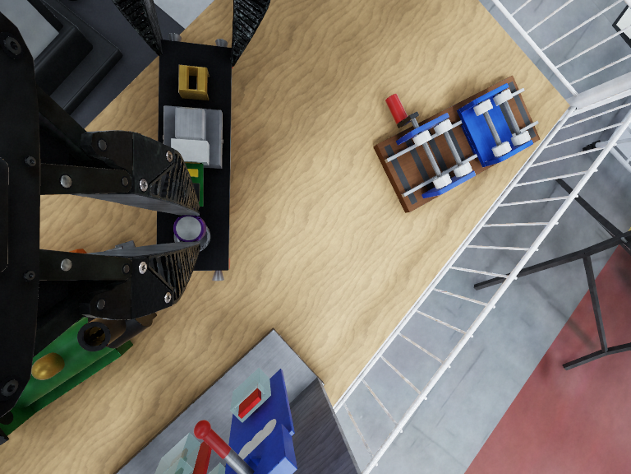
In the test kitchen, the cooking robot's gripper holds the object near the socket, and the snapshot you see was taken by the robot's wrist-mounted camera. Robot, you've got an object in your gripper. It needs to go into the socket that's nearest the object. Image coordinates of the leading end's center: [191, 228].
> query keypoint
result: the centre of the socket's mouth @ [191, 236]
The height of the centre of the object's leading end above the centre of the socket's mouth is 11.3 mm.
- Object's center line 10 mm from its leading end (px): [188, 228]
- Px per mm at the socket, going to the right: 1.6
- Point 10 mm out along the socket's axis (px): [188, 236]
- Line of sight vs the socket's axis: 11°
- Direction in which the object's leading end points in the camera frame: [-0.18, -0.01, 0.98]
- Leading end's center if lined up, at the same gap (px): [188, 236]
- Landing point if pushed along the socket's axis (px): [195, 228]
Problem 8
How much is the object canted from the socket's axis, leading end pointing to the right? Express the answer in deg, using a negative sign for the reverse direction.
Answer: 0
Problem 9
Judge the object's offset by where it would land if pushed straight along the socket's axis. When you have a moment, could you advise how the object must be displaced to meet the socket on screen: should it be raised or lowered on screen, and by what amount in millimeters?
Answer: Lowered, 5.1 mm
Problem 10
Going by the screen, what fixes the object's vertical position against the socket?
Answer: Bring it lower
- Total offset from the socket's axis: 5.6 mm
